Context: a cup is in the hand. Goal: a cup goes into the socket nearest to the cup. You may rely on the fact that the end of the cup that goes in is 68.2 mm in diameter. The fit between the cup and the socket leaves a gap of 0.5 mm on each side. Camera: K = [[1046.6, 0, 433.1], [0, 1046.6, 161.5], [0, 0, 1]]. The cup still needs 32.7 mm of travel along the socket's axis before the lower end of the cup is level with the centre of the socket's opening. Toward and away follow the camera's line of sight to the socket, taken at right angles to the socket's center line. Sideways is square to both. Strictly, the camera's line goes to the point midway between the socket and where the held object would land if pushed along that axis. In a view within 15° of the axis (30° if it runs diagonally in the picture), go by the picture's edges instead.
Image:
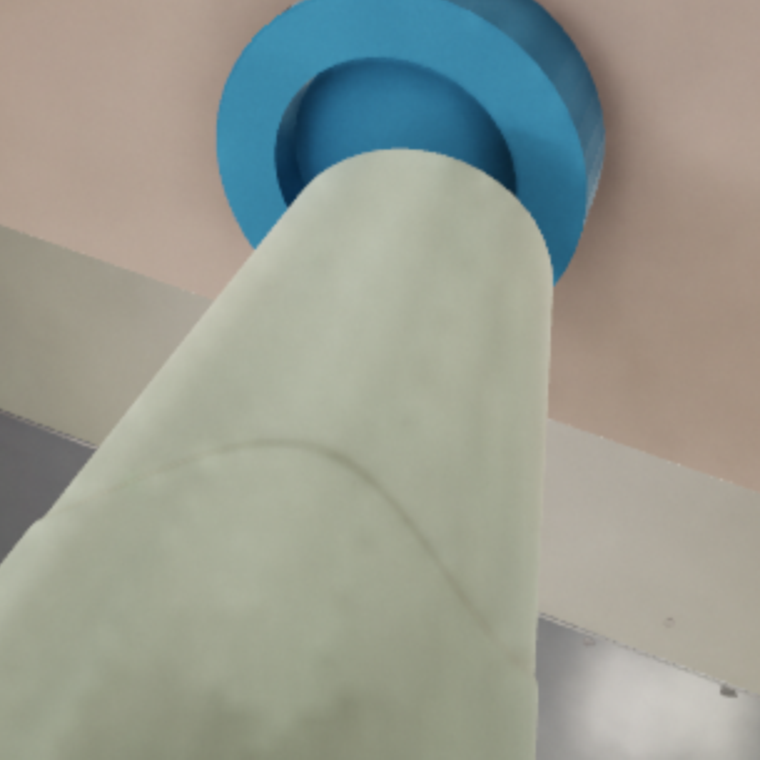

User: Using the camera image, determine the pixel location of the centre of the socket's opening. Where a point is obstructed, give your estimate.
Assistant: (392, 178)
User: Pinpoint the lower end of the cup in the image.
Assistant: (415, 267)
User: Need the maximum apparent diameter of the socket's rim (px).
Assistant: 254 px
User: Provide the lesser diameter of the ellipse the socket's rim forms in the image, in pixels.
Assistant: 216 px
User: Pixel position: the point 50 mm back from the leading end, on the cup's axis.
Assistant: (366, 403)
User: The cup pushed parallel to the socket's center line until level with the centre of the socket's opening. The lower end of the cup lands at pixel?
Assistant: (451, 207)
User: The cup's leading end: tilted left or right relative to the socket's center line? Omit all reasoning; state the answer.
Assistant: Left
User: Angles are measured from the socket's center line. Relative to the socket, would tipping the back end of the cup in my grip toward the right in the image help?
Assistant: No
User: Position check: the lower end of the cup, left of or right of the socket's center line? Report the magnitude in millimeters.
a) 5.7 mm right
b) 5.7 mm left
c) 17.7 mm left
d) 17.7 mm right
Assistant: d
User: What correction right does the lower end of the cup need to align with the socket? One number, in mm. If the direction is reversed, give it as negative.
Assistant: -17.7
